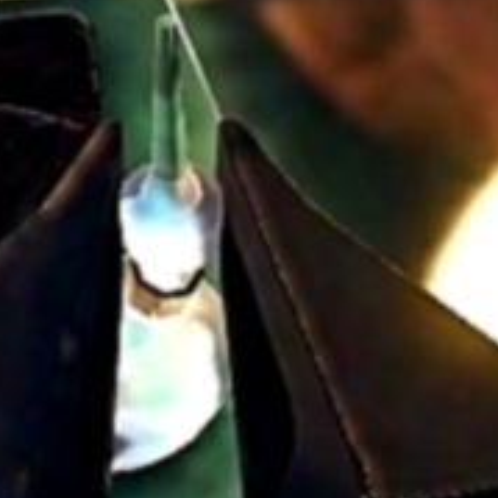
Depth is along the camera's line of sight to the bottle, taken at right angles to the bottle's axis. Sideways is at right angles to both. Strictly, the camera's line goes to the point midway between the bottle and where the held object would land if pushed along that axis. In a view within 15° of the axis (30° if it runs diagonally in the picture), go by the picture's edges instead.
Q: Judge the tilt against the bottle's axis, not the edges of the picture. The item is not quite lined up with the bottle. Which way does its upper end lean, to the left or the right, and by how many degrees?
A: To the left, 13°
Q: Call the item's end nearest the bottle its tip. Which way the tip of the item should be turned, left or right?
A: It should be turned to the left.
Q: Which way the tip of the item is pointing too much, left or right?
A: It points too much to the right.
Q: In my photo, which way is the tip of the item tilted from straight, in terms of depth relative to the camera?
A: Away from the camera
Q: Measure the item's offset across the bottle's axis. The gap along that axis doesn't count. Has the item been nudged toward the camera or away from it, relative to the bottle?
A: Away from it
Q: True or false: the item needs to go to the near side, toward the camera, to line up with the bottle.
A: True
